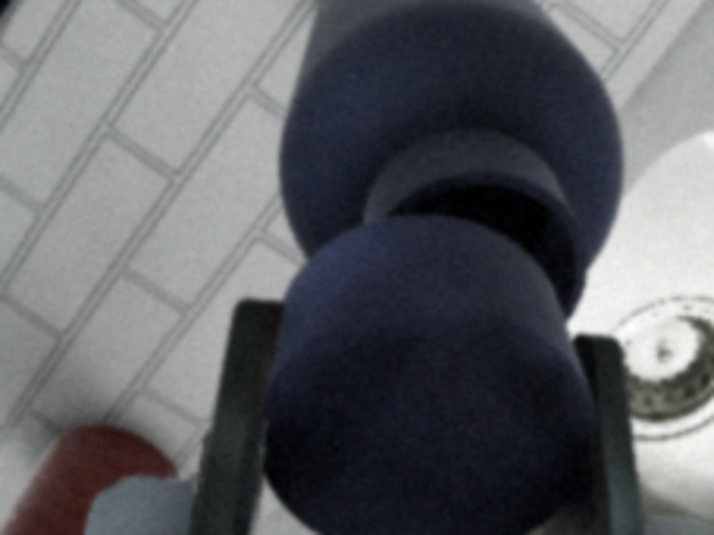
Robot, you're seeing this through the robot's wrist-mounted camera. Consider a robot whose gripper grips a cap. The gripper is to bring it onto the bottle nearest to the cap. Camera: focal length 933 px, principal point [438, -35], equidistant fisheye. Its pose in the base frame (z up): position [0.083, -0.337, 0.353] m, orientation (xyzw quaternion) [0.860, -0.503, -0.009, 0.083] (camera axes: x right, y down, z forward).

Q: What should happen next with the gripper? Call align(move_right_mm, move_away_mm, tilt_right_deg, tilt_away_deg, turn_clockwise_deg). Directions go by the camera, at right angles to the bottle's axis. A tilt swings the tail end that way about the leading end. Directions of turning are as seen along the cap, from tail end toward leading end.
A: align(10.3, -1.8, 1, -1, 0)

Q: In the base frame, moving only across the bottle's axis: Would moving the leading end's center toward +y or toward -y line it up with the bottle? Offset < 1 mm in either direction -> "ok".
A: -y

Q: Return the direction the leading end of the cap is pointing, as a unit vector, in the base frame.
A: [0.02, -0.01, -1.00]

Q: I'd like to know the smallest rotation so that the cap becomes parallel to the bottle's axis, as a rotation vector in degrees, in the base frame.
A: [0, 1, 0]
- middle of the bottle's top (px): [477, 276]
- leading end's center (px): [419, 338]
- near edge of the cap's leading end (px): [397, 213]
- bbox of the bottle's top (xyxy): [364, 172, 587, 370]
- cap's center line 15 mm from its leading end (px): [423, 396]
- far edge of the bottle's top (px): [491, 368]
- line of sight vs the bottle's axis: 29 deg
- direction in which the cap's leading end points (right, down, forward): [-0.05, -0.17, 0.98]
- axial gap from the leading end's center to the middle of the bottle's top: 13.3 mm
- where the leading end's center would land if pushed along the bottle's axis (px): [415, 296]
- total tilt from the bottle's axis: 1 deg
